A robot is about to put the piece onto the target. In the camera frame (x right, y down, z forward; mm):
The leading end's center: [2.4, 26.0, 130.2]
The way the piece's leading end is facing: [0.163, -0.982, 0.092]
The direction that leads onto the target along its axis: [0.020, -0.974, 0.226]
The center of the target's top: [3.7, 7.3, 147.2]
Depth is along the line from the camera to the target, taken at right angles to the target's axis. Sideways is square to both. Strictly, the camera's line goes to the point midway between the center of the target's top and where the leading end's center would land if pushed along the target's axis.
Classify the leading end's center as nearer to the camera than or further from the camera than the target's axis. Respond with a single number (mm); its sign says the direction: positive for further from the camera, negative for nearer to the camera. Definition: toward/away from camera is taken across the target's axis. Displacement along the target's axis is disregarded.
-12.4
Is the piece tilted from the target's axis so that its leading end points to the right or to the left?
right
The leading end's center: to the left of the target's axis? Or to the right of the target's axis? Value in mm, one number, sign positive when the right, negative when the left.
-0.6
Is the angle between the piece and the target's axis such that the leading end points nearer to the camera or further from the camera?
nearer
